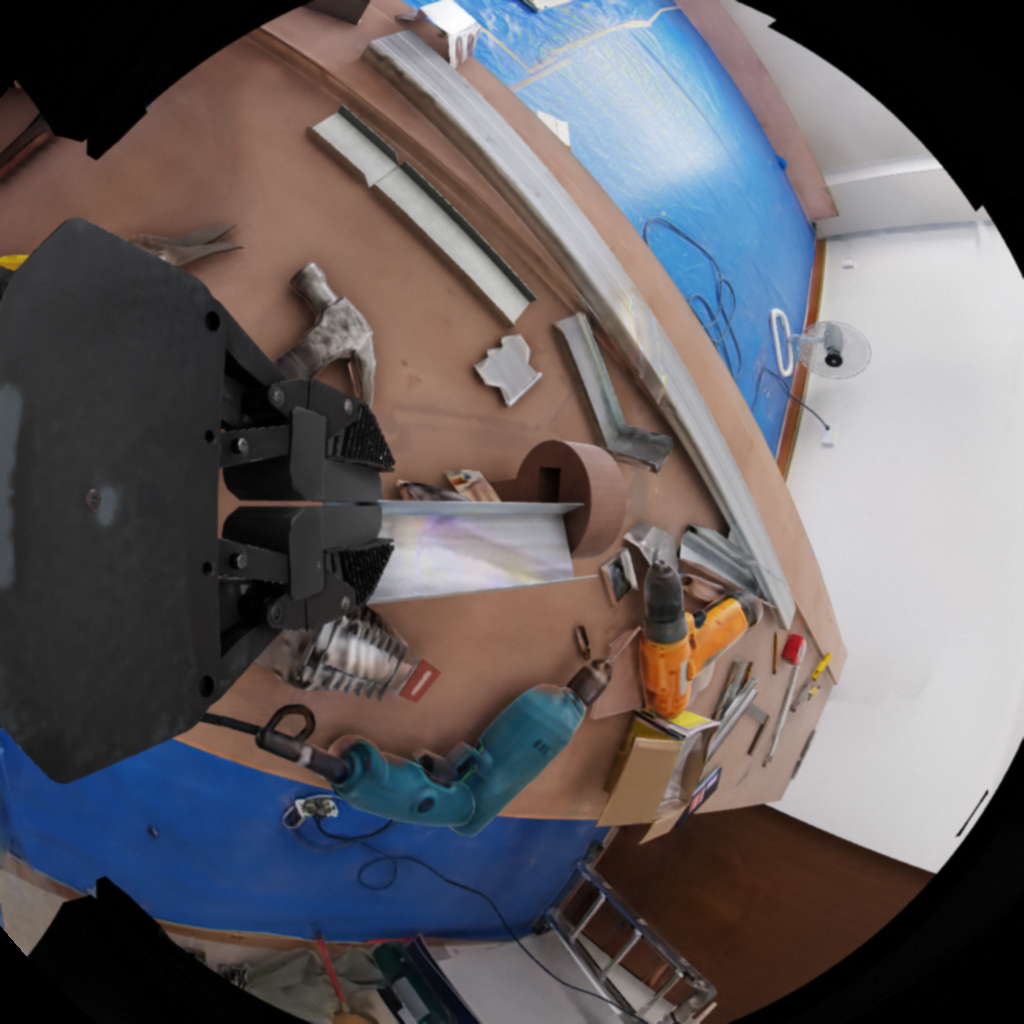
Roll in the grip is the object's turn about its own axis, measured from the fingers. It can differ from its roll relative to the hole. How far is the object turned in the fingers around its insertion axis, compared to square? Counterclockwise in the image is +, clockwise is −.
17°
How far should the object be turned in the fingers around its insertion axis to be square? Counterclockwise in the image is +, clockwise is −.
-17°
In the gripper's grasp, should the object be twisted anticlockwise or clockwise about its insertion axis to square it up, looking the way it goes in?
Clockwise
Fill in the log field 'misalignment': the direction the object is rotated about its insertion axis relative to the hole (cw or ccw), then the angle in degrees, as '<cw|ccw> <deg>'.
ccw 23
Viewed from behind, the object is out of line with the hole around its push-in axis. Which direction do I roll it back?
Clockwise
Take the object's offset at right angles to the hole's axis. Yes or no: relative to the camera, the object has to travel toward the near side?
No
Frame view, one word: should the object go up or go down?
up
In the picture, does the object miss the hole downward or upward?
It misses downward in the picture.
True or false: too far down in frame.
True
